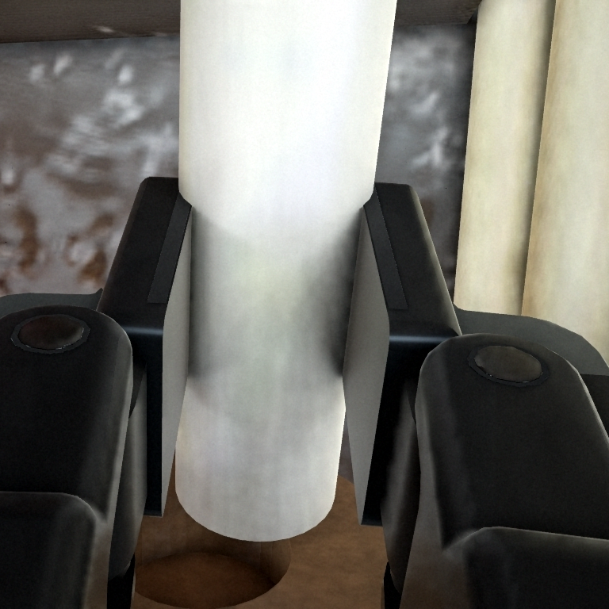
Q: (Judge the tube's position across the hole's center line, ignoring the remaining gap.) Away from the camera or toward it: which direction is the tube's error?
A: Toward the camera.

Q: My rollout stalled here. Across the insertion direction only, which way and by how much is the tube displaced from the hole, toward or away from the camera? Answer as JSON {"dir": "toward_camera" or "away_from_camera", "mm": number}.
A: {"dir": "toward_camera", "mm": 3.2}

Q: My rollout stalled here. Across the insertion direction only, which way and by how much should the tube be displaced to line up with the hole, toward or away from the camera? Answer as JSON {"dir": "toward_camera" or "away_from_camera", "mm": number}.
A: {"dir": "away_from_camera", "mm": 3.2}

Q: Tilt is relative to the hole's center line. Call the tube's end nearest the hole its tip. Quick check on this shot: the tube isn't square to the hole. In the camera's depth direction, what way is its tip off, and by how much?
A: Away from the camera, 7°

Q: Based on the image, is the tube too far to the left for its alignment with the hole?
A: No
